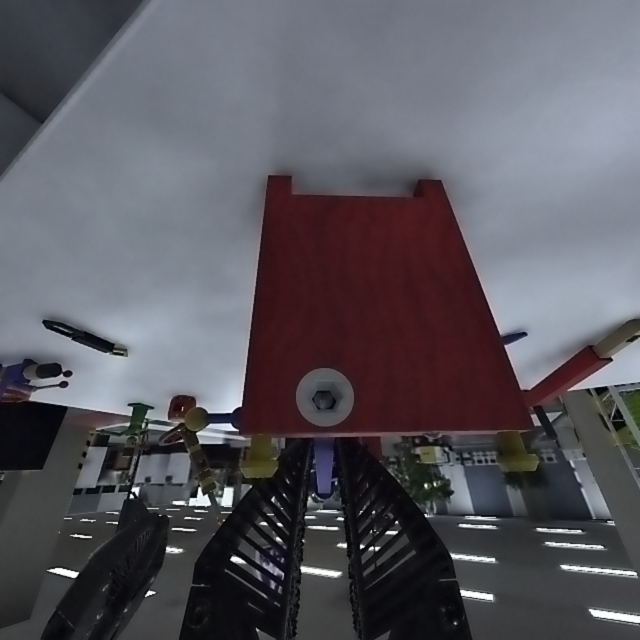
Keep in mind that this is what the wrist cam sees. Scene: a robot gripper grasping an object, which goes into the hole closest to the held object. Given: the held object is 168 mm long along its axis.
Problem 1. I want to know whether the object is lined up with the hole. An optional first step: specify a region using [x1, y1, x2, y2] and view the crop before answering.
[250, 320, 360, 430]
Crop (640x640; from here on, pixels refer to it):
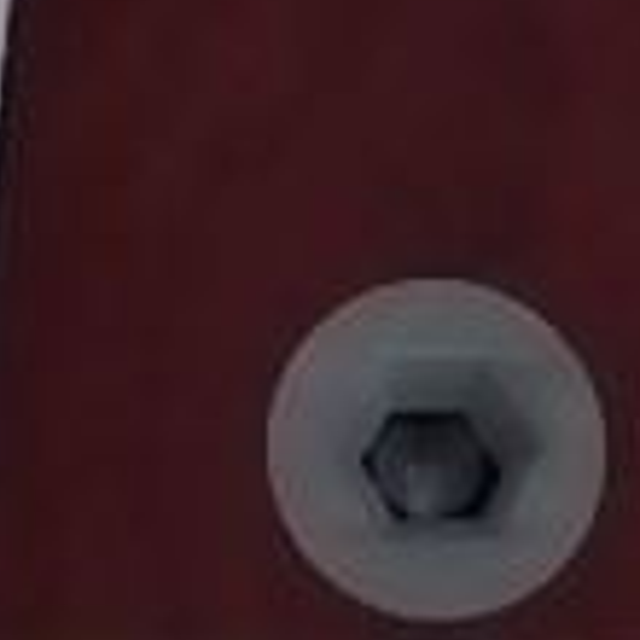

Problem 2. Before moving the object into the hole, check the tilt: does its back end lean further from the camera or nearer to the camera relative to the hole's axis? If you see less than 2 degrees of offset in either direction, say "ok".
nearer

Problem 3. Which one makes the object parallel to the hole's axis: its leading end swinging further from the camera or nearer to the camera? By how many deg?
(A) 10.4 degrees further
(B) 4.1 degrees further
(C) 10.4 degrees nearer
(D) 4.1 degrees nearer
C

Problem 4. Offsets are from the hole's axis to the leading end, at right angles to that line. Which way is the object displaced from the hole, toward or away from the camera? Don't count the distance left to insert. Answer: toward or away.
away

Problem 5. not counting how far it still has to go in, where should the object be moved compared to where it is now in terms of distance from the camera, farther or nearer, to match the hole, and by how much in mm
nearer, 4.6 mm

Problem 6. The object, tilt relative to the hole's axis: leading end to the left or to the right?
left

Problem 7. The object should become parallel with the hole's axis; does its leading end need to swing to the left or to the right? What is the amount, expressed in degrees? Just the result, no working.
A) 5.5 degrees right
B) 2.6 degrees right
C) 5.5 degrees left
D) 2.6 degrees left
A

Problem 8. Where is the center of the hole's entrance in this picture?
[427, 481]

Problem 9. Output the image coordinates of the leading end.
[427, 393]

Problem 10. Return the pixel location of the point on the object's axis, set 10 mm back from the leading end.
[427, 479]

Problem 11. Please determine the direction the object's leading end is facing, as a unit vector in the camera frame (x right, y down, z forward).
[-0.01, -0.66, -0.75]

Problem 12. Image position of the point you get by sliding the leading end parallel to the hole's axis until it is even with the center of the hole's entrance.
[428, 385]
